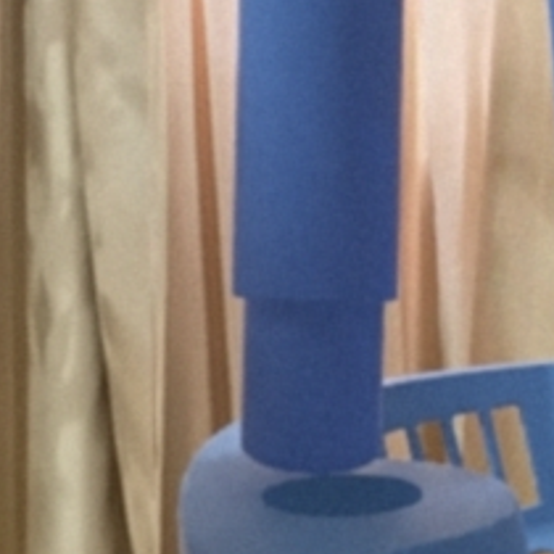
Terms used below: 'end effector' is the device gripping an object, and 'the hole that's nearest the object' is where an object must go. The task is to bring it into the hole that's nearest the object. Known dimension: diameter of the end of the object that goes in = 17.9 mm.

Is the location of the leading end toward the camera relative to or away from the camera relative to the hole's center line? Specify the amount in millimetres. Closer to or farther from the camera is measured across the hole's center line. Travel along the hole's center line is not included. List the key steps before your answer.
Leading end at [310, 453], hole at [341, 492]
Gap along the axis ≈ 3.4 mm
Pushed straight in, it lands at [311, 481]
Its miss has a component of 13.0 px away from the camera
Scale that way ≈ 2.04 px/mm
Offset = 13.0 / 2.04 = 6.4 mm
So: Away, 6.4 mm
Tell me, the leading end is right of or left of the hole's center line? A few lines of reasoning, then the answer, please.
Leading end at [310, 453], hole at [341, 492]
Gap along the axis ≈ 3.4 mm
Pushed straight in, it lands at [311, 481]
Its miss has a component of 28.4 px left
Scale that way ≈ 8.18 px/mm
Offset = 28.4 / 8.18 = 3.5 mm
So: Left
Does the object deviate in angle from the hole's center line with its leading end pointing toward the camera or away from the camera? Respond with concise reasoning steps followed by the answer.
Leading end at [310, 453]
50 mm back along its center line: [318, 63]
If it were straight, that would be at [287, 76]
The difference has a component of 13.5 px toward the camera
At about 2.97 px/mm, that's 13.5 / 2.97 = 4.5 mm
Its back end leans asin(4.5 / 50) = 5° that way, so its leading end points away from the camera
So: Away
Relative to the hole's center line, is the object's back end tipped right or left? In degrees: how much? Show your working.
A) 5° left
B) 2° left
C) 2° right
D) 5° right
Leading end at [310, 453]
50 mm back along its center line: [318, 63]
If it were straight, that would be at [287, 76]
The difference has a component of 32.1 px right
At about 7.63 px/mm, that's 32.1 / 7.63 = 4.2 mm
Its back end leans asin(4.2 / 50) = 5° that way, so its leading end points left
So: D
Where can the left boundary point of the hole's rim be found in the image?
[261, 495]
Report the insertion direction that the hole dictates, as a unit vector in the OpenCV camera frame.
[0.06, 0.99, -0.09]
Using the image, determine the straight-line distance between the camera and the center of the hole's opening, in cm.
8.1 cm
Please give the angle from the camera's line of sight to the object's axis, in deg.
74°
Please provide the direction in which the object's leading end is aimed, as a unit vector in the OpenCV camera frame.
[-0.02, 1.00, 0.00]
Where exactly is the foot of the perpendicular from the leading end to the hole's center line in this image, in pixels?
[339, 463]
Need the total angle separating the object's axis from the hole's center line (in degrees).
7°
